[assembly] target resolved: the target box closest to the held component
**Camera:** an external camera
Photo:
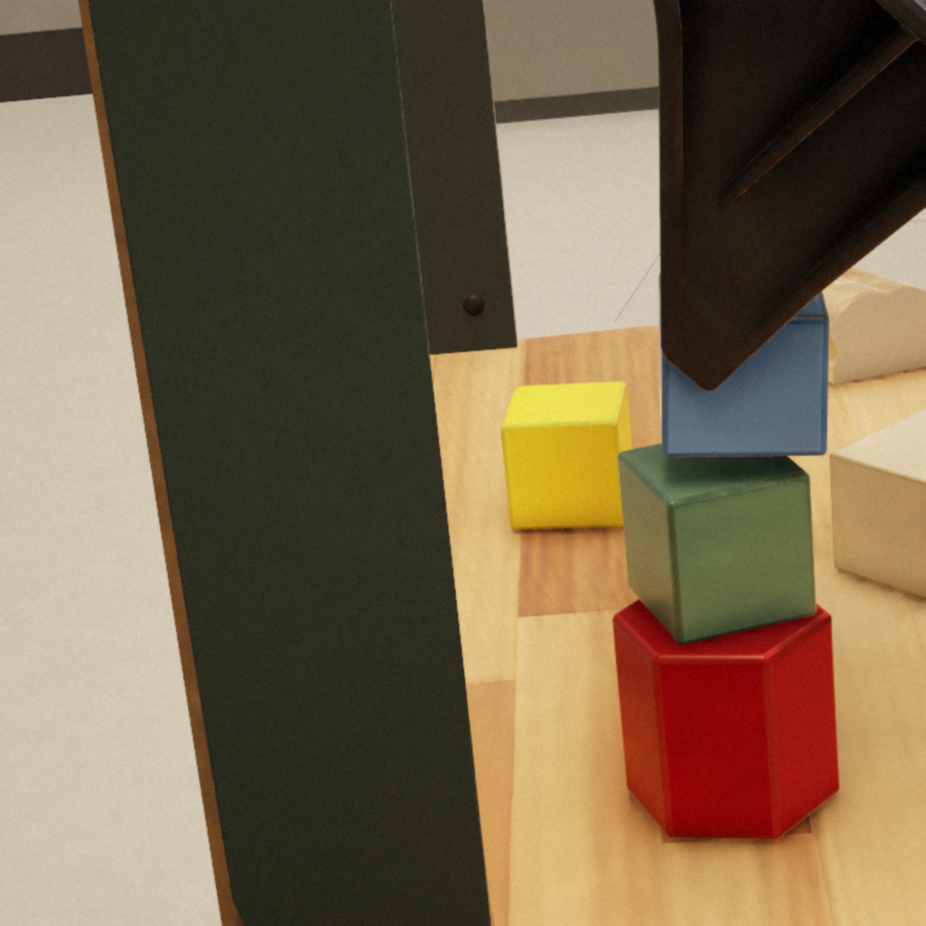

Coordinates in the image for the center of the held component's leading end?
(740,429)
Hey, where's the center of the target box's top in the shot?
(711,461)
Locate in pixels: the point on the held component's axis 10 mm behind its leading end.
(741,380)
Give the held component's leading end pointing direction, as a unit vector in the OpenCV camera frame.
[0.04, 0.92, 0.39]
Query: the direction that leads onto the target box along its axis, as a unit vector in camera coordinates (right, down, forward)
[0.10, 0.92, 0.38]
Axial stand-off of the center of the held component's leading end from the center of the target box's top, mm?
5 mm
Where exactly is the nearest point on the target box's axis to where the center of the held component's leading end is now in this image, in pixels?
(709,435)
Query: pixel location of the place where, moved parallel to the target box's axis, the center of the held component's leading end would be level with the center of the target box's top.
(742,455)
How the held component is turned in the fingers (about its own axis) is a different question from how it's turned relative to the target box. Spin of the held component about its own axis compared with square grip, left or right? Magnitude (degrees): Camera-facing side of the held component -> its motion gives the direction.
1.3 degrees right
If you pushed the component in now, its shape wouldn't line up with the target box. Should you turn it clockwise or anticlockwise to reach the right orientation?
Turn it anticlockwise.
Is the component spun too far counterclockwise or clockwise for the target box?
Clockwise
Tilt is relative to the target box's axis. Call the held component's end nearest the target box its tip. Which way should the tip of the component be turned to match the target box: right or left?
Right
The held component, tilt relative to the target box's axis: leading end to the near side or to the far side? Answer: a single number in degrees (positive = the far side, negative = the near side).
0.4
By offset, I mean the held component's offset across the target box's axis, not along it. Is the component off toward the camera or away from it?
away
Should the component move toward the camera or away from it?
toward
